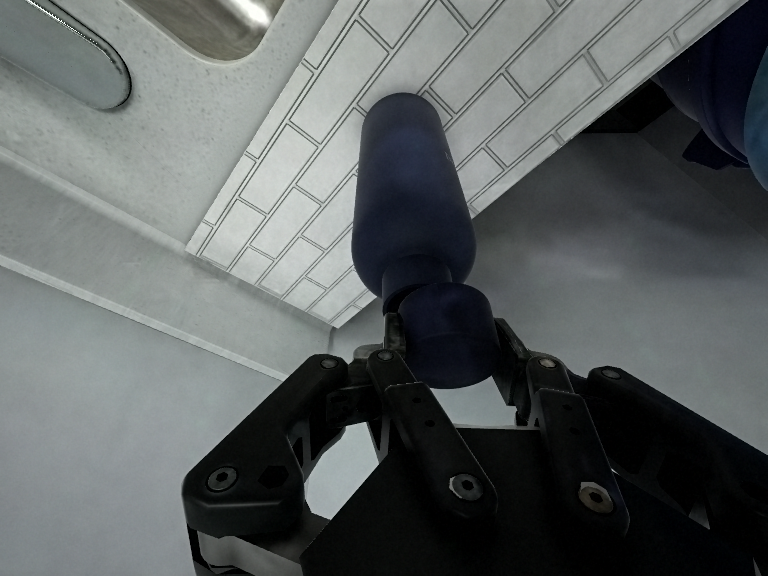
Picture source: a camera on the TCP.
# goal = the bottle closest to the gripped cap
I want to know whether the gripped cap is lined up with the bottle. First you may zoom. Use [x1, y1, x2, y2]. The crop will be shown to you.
[330, 200, 550, 420]
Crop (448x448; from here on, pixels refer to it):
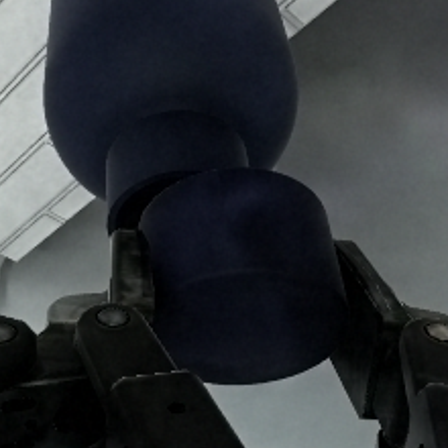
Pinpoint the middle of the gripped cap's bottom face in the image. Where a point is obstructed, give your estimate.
[230, 230]
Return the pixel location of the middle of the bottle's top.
[182, 225]
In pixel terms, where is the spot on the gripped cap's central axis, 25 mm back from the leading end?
[242, 325]
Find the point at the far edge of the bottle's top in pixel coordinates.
[190, 272]
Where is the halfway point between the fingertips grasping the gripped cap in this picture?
[228, 269]
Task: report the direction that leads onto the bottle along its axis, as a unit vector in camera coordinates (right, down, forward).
[-0.01, -0.70, 0.71]
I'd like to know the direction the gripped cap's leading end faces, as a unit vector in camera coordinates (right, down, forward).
[0.02, -0.72, 0.69]
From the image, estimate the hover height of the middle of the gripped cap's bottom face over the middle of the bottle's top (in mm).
8.5 mm
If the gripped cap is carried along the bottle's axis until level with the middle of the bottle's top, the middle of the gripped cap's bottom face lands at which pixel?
[226, 203]
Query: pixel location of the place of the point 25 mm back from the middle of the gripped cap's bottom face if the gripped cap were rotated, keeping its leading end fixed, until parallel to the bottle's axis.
[245, 323]
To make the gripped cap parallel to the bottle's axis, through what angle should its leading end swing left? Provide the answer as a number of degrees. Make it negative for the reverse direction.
1.8
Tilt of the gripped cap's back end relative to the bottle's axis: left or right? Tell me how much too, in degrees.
left, 1.8 degrees
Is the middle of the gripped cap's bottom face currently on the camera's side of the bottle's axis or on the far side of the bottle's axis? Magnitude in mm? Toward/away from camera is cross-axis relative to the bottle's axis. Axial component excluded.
camera's side, 5.6 mm
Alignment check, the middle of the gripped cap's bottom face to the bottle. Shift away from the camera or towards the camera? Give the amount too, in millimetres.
away, 5.6 mm
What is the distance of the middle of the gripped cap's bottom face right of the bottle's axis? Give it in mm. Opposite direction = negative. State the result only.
11.0
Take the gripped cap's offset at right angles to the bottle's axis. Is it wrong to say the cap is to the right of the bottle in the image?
No
